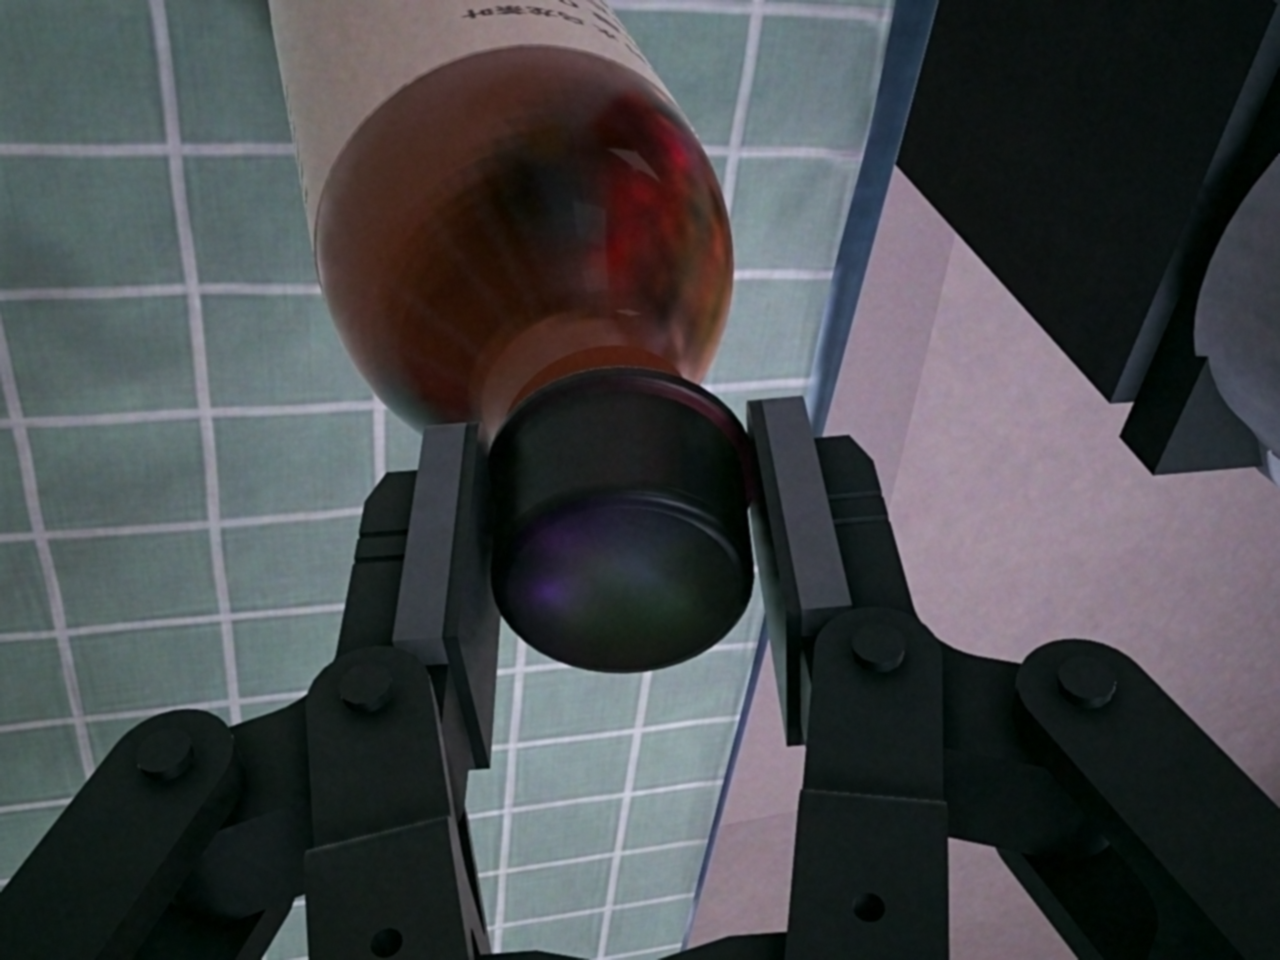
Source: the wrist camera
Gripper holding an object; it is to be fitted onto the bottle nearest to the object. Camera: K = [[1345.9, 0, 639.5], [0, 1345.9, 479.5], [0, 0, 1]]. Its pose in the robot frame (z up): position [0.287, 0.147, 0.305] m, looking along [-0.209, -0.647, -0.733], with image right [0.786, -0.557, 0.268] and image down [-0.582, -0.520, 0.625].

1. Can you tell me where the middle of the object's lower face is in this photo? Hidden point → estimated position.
(621, 473)

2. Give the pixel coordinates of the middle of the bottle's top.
(598, 427)

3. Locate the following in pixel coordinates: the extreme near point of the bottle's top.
(568, 353)

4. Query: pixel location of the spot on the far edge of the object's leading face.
(657, 564)

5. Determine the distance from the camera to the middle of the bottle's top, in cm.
18.0 cm

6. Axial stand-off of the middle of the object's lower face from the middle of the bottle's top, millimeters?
12.5 mm

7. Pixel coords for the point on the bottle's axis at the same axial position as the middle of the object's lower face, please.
(622, 486)

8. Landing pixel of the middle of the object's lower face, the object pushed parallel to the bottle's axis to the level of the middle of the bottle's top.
(597, 414)

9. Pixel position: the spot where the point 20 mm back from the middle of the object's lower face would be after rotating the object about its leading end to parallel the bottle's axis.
(666, 581)

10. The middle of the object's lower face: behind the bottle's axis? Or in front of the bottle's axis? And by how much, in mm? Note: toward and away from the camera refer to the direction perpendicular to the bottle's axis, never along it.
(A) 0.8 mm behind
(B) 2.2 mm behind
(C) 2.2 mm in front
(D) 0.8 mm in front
C

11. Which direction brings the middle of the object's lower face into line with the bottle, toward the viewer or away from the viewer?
away

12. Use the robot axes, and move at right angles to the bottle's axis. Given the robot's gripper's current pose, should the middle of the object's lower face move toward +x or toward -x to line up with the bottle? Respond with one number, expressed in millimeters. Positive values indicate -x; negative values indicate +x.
+1.2

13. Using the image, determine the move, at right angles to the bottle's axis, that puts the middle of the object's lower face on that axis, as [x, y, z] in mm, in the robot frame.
[-1.2, -1.9, 0.0]

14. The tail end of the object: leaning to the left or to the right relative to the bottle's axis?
left

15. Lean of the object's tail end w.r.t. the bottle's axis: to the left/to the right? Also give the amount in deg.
left, 14.1 deg

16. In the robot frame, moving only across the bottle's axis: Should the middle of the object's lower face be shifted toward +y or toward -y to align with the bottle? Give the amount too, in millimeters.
-y, 1.9 mm

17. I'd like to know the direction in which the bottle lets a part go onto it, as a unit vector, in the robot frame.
[0.00, 0.00, -1.00]

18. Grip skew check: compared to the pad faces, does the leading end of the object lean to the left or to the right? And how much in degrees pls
right, 1.1 deg

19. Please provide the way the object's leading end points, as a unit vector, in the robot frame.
[0.21, -0.14, -0.97]
